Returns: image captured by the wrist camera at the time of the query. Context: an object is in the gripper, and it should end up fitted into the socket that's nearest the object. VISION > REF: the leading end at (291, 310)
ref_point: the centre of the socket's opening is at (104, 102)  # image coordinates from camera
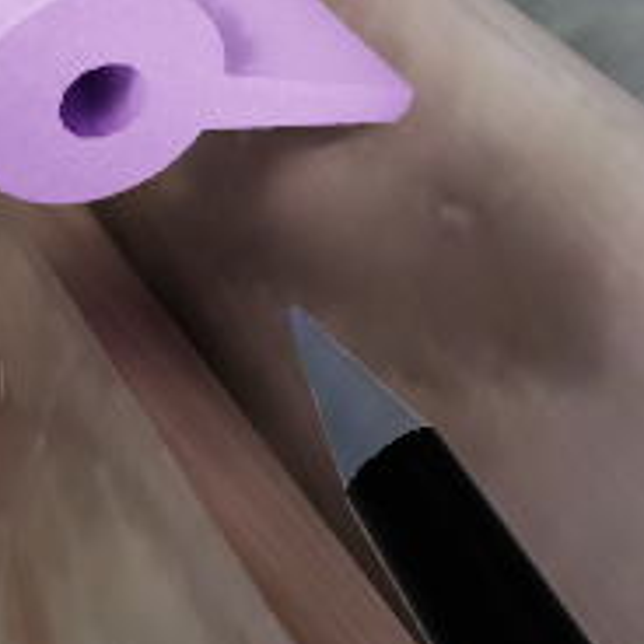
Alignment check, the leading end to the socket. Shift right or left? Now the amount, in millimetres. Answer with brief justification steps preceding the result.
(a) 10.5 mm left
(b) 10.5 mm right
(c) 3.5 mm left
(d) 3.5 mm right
Leading end at (291, 310), socket at (104, 102)
Gap along the axis ≈ 28.6 mm
Pushed straight in, it lands at (144, 96)
Its miss has a component of 36.2 px right
Scale that way ≈ 10.35 px/mm
Offset = 36.2 / 10.35 = 3.5 mm
Answer: c

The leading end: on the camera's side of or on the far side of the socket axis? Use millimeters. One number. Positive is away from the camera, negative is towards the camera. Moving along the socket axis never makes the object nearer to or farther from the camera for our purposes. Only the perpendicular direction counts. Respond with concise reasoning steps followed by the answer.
Leading end at (291, 310), socket at (104, 102)
Gap along the axis ≈ 28.6 mm
Pushed straight in, it lands at (144, 96)
Its miss has a component of 15.6 px away from the camera
Scale that way ≈ 7.41 px/mm
Offset = 15.6 / 7.41 = 2.1 mm
Answer: 2.1
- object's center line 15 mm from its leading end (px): (402, 479)
